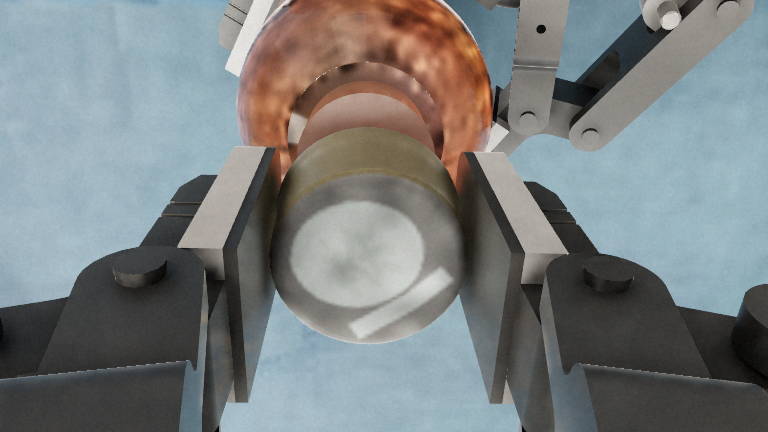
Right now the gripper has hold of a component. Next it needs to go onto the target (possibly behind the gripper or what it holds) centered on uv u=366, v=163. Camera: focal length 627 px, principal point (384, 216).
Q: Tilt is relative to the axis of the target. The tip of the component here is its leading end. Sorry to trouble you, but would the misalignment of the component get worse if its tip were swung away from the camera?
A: No
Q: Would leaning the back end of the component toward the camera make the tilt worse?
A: No
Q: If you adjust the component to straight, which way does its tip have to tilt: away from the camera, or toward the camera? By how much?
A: Away from the camera, 6 degrees
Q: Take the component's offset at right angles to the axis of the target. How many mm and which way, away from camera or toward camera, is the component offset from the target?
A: 6.7 mm away from the camera.
